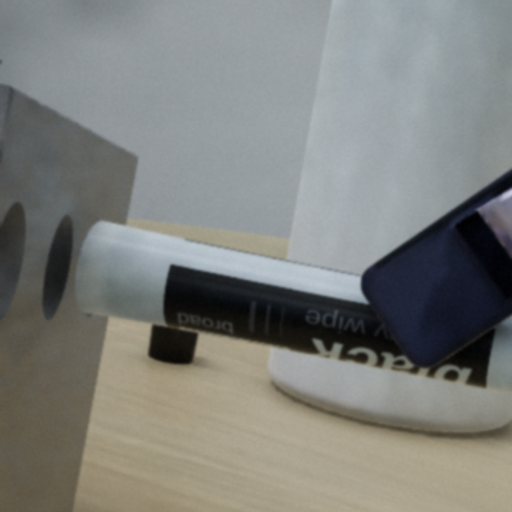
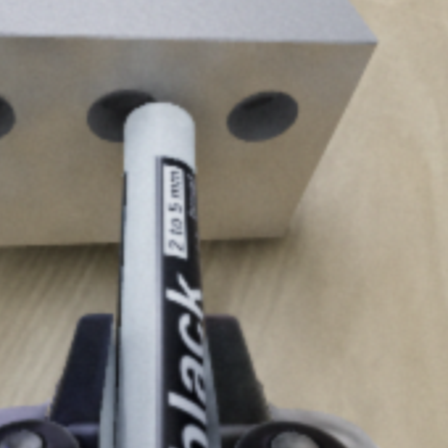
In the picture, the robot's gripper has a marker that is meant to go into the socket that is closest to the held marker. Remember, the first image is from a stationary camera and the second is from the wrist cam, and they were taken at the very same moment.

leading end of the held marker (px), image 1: [92, 266]
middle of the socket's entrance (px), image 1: [58, 267]
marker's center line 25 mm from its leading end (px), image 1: [213, 290]
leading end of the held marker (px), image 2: [159, 126]
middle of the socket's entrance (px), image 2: [124, 117]
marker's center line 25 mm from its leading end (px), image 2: [159, 204]
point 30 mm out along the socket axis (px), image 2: [136, 210]
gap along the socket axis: 4.6 mm
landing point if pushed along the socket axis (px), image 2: [156, 114]
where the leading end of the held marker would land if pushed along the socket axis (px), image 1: [69, 261]
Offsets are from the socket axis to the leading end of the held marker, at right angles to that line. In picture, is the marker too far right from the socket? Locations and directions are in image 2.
Yes
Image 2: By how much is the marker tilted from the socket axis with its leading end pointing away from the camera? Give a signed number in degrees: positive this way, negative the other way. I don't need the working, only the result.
1
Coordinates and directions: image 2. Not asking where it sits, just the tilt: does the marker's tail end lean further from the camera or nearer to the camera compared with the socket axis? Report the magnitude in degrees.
1 degree nearer
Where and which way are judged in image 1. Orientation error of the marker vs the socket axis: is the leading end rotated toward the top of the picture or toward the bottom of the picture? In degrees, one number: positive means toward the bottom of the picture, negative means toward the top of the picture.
0
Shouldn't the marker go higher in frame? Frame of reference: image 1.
No
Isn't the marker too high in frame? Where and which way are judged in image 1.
Yes
